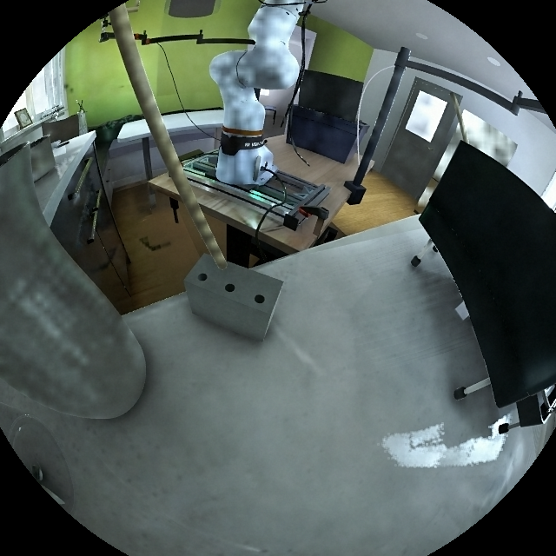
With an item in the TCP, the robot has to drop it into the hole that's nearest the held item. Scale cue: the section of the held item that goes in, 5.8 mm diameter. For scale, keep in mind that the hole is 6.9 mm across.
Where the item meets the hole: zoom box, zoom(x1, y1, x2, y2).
zoom(180, 220, 280, 320)
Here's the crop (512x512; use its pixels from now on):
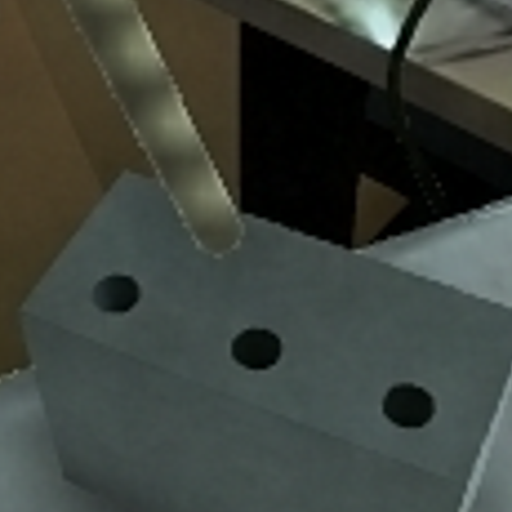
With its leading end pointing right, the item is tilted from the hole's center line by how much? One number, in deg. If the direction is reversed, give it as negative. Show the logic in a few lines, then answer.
Leading end at [223, 240]
20 mm back along its center line: [163, 128]
If it were straight, that would be at [221, 113]
The difference has a component of 57.7 px left
At about 9.42 px/mm, that's 57.7 / 9.42 = 6.1 mm
Its back end leans asin(6.1 / 20) = 18° that way, so its leading end points right
Answer: 18
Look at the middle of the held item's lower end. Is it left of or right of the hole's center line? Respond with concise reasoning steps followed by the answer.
Leading end at [223, 240], hole at [256, 348]
Gap along the axis ≈ 20.3 mm
Pushed straight in, it lands at [225, 343]
Its miss has a component of 30.9 px left
Scale that way ≈ 7.51 px/mm
Offset = 30.9 / 7.51 = 4.1 mm
Answer: Left
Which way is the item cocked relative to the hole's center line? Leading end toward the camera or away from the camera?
Away
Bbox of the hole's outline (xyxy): [231, 327, 282, 370]
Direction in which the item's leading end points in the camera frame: [0.12, 0.55, 0.83]
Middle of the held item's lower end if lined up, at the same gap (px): [257, 246]
